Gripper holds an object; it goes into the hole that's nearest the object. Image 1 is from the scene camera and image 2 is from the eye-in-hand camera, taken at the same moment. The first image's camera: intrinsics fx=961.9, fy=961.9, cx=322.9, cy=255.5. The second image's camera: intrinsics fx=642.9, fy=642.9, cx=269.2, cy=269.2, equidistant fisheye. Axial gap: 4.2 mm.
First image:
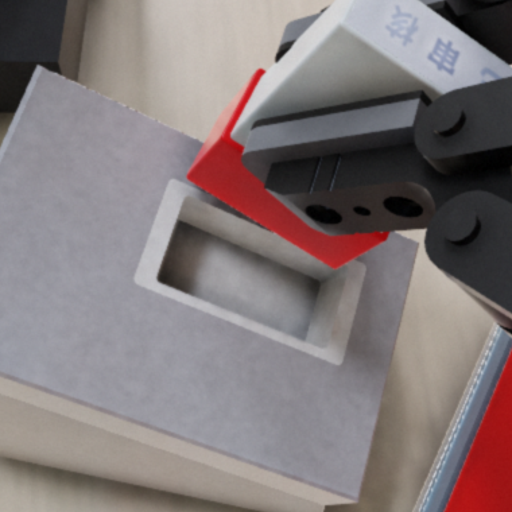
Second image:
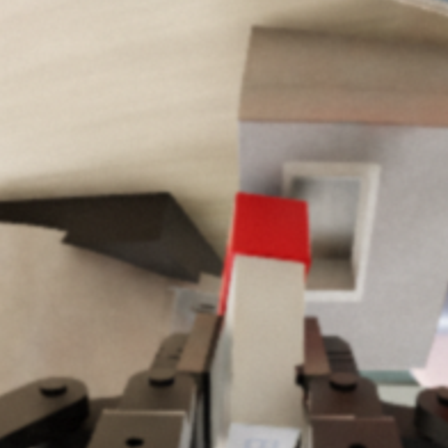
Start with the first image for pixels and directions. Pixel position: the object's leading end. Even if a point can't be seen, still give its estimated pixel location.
[278, 191]
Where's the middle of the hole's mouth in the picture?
[257, 273]
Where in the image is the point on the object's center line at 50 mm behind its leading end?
[394, 94]
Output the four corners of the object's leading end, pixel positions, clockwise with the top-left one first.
[221, 111], [365, 203], [336, 271], [184, 178]
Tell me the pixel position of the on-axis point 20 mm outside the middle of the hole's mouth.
[296, 247]
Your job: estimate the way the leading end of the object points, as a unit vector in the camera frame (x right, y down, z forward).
[-0.43, 0.27, 0.86]
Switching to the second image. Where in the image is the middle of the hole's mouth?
[326, 237]
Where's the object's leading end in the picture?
[260, 252]
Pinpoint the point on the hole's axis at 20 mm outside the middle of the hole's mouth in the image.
[331, 289]
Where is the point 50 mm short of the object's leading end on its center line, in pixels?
[255, 408]
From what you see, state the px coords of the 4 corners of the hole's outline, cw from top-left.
[291, 175], [371, 177], [355, 291], [286, 290]
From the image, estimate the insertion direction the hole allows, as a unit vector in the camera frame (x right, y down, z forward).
[0.00, -0.67, 0.74]
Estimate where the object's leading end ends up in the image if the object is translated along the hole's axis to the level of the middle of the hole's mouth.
[261, 242]
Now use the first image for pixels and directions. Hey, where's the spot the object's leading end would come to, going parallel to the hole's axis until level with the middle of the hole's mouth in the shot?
[271, 197]
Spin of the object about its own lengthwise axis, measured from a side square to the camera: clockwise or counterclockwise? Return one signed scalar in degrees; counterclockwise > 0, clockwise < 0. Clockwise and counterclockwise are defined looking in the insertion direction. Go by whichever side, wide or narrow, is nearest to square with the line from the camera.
20.5
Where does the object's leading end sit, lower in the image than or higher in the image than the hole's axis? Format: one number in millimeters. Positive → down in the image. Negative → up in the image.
-17.3
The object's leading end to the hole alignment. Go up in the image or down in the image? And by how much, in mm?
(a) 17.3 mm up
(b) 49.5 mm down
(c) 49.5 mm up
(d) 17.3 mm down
d
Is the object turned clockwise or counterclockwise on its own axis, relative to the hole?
clockwise
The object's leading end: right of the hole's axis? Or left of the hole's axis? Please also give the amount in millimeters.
right, 2.9 mm
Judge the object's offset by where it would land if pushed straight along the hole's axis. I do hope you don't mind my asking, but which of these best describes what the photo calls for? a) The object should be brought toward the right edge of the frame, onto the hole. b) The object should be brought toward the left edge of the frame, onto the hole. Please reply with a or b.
b
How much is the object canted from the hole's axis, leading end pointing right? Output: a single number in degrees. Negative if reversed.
0.7
